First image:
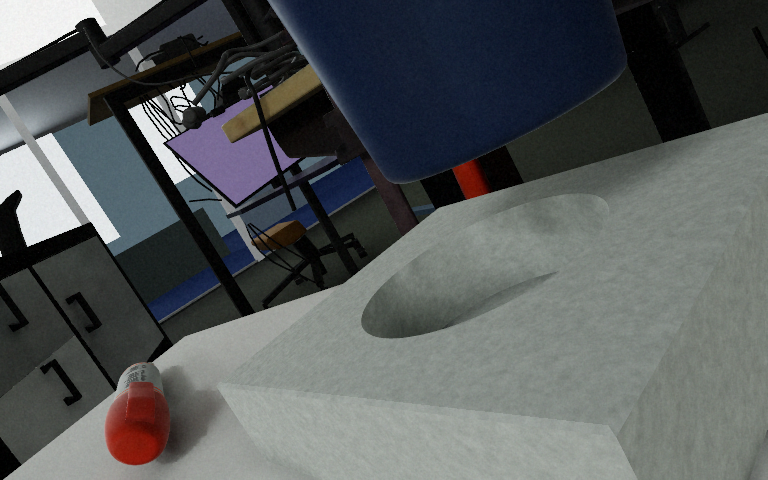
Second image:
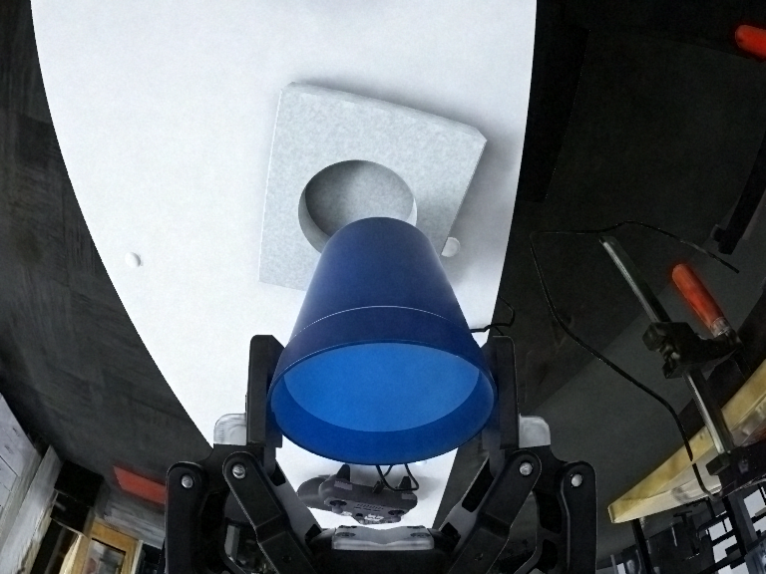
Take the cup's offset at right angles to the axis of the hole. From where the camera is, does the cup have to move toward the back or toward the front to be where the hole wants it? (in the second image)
front

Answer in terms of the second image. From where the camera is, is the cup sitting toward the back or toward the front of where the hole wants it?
back

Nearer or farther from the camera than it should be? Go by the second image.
farther

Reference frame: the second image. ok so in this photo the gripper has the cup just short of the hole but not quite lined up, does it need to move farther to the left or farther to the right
farther to the left

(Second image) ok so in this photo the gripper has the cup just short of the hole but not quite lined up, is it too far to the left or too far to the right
too far to the right
